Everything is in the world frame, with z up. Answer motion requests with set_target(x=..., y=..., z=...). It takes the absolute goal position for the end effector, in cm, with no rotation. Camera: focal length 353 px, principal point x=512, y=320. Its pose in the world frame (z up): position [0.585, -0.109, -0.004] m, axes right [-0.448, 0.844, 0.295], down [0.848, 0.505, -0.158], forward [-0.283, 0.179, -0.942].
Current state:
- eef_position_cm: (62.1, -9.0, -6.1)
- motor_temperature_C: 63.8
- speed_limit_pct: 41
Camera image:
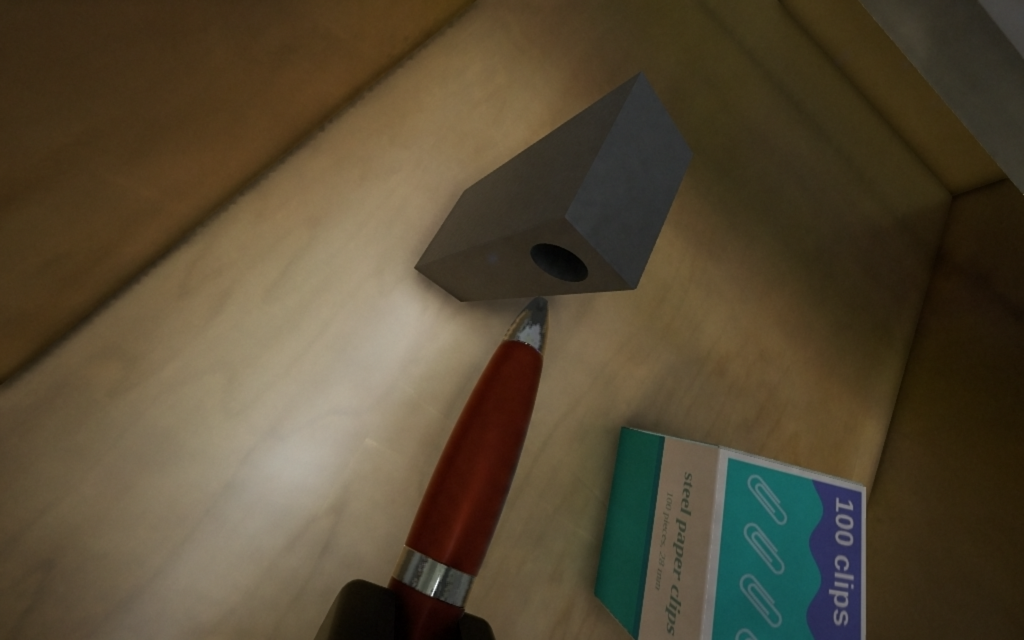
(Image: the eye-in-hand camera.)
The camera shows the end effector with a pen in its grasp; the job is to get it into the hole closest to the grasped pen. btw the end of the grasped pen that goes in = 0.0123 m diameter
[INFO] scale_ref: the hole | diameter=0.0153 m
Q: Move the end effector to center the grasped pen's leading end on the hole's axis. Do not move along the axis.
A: set_target(x=62.1, y=-9.0, z=-6.1)
